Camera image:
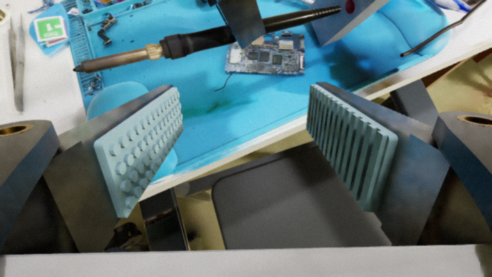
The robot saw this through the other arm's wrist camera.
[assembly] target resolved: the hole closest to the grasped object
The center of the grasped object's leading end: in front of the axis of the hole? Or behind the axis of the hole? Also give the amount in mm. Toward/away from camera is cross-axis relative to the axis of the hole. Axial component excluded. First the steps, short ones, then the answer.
Leading end at [339, 9], hole at [350, 6]
Gap along the axis ≈ 6.4 mm
Pushed straight in, it lands at [344, 6]
Its miss has a component of 5.4 px away from the viewer
Scale that way ≈ 0.78 px/mm
Offset = 5.4 / 0.78 = 6.9 mm
=> Behind, 6.9 mm
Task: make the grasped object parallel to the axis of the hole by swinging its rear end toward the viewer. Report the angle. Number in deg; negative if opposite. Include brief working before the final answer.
If it were straight, the grasped object would be seen about 52° from end-on
It's seen about 46° from end-on
Its rear end leans 52 - 46 = 6° toward the viewer, so its leading end points away from the viewer
=> -6
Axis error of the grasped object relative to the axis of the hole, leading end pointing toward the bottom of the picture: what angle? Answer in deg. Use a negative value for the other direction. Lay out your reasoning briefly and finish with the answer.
Leading end at [339, 9]
50 mm back along its center line: [295, 19]
If it were straight, that would be at [293, 26]
The difference has a component of 6.0 px toward the top of the picture
At about 1.19 px/mm, that's 6.0 / 1.19 = 5.0 mm
Its rear end leans asin(5.0 / 50) = 6° that way, so its leading end points toward the bottom of the picture
=> +6
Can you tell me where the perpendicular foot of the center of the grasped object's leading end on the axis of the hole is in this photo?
[344, 9]
